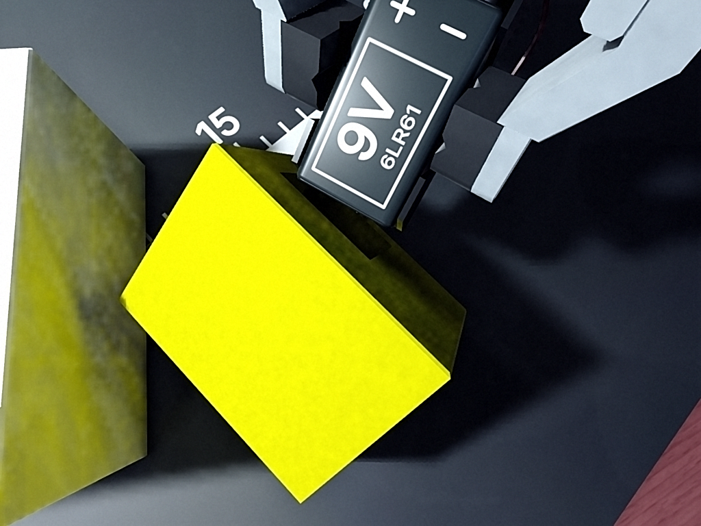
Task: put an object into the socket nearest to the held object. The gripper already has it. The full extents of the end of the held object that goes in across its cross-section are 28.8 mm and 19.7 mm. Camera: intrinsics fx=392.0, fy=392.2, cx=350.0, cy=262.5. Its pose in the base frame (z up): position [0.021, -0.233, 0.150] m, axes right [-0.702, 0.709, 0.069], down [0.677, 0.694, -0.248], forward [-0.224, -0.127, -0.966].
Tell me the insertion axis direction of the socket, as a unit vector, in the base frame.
[0.82, 0.00, -0.57]
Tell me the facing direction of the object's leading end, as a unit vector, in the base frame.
[0.79, 0.23, -0.56]
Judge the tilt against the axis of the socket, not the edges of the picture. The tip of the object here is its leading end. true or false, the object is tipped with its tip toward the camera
true
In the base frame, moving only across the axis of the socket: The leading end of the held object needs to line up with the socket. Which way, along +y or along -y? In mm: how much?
1.4 mm -y
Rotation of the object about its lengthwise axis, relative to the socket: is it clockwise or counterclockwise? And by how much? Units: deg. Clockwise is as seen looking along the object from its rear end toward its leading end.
5° counterclockwise
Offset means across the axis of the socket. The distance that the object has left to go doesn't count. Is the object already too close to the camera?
Yes
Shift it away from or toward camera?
Away
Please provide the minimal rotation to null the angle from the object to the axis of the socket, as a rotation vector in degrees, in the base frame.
[-8, 0, -11]
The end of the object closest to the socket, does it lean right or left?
It leans right.
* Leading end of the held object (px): (350, 204)
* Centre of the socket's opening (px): (340, 212)
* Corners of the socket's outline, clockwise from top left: (279, 172), (317, 174), (392, 246), (369, 260)
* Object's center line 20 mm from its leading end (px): (387, 128)
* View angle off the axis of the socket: 73°
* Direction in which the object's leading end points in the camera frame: [-0.43, 0.84, 0.34]
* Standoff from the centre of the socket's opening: 4.1 mm
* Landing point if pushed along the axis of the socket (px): (340, 216)
